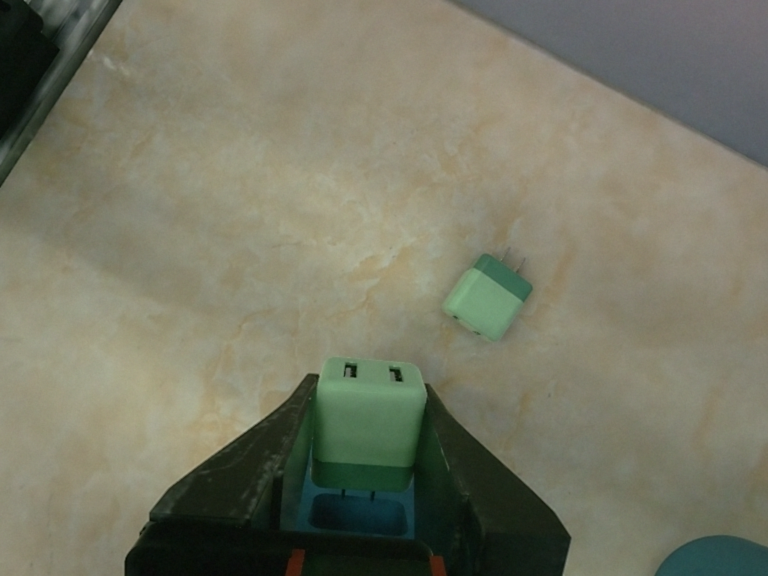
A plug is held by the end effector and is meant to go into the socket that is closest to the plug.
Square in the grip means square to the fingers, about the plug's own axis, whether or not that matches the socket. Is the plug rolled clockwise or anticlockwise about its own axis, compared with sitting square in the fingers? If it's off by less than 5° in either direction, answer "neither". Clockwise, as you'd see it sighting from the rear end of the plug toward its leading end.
neither
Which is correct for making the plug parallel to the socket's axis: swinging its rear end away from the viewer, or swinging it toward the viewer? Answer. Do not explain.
away
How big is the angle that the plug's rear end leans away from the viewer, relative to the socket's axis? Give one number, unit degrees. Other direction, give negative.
-19
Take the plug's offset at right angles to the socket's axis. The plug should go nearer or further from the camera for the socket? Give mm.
Further, 1.8 mm.
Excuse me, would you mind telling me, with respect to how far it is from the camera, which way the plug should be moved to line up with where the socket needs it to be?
Farther from the camera
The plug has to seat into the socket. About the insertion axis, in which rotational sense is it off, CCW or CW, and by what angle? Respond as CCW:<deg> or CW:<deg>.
CCW:2
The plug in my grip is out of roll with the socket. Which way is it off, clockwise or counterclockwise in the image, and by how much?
Counterclockwise, by 2°.
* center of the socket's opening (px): [358, 512]
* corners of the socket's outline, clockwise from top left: [315, 492], [402, 500], [410, 537], [305, 527]
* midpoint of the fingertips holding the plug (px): [367, 408]
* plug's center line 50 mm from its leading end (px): [370, 398]
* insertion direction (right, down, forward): [-0.12, 0.99, -0.09]
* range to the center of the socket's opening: 18.3 cm
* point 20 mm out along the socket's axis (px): [364, 466]
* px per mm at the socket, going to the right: 2.3
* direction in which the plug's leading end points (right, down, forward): [-0.12, 0.96, 0.24]
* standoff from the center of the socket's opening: 6.8 mm
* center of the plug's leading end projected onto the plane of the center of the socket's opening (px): [355, 514]
